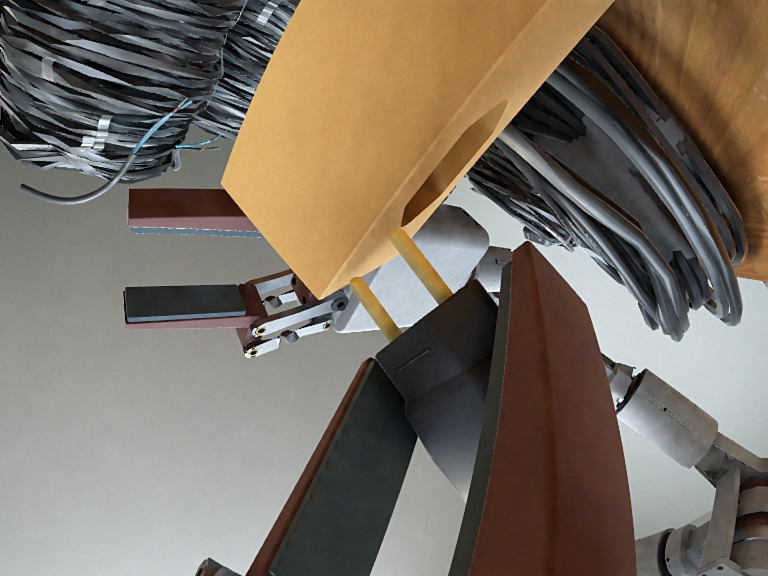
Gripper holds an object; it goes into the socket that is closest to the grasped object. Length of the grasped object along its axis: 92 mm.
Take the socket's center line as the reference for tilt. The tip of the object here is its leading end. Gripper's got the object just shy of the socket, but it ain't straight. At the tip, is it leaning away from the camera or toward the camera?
Away

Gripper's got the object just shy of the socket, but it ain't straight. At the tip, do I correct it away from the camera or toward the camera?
Toward

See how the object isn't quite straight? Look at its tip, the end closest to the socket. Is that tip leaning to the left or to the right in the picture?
Right

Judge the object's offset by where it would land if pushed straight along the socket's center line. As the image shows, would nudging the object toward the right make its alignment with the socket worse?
No

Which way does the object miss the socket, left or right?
left

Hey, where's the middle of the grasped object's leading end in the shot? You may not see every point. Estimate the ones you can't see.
(371, 256)

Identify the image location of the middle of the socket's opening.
(452, 166)

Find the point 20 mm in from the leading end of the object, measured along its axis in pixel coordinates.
(424, 327)

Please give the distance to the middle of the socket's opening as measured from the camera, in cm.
8.7 cm

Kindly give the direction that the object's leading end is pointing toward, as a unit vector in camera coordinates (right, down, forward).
[-0.59, -0.79, 0.16]

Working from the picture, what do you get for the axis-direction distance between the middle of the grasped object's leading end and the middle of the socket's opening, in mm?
2

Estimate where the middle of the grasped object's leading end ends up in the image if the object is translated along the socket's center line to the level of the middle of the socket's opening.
(364, 249)

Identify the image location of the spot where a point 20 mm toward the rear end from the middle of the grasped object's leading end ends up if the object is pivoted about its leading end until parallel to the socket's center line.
(432, 320)

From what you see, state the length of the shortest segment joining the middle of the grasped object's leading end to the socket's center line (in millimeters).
28

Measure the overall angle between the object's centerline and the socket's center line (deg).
7
